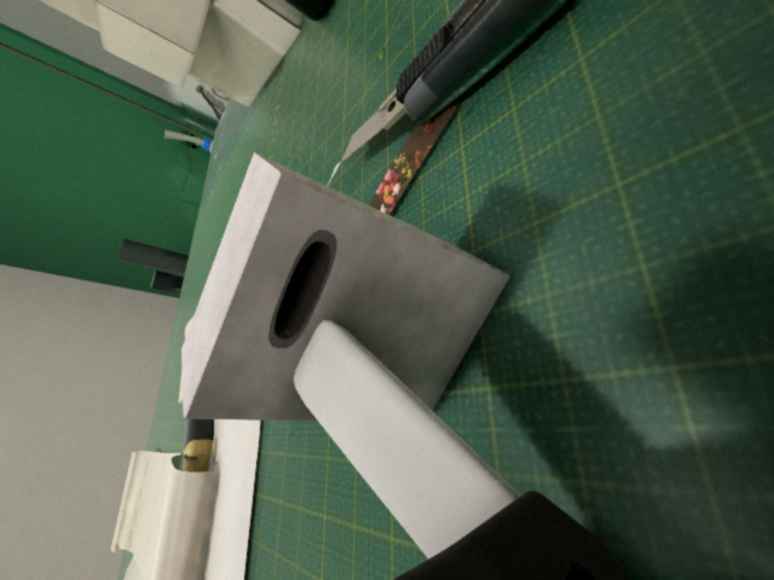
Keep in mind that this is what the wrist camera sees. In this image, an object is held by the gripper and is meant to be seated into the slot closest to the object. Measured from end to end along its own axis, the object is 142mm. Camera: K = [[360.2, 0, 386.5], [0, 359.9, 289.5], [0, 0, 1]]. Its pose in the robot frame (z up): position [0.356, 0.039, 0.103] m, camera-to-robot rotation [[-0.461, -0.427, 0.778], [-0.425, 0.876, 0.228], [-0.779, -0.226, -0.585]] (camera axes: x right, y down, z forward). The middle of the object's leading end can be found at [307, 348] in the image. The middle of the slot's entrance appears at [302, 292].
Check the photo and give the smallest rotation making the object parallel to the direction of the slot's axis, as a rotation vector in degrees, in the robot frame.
[0, 22, 5]
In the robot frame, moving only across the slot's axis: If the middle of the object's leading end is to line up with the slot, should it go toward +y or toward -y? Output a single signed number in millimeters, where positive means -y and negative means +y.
14.6
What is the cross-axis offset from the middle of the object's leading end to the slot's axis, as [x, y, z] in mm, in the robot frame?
[0.0, -14.6, 7.1]
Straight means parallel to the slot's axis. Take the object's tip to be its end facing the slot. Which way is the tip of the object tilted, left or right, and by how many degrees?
Left, 11 degrees
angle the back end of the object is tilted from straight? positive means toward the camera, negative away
-19°
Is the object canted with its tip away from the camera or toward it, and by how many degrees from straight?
Tip toward the camera, 19°
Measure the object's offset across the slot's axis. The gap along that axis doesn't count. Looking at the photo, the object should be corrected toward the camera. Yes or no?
Yes
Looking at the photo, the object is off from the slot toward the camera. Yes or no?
No
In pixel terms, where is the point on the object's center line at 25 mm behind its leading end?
[369, 417]
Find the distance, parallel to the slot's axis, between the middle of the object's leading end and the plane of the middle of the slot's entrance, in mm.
0.8 mm
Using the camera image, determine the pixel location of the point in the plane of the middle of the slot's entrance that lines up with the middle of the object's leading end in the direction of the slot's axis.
[306, 346]
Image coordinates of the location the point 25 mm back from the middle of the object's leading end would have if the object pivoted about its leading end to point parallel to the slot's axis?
[341, 414]
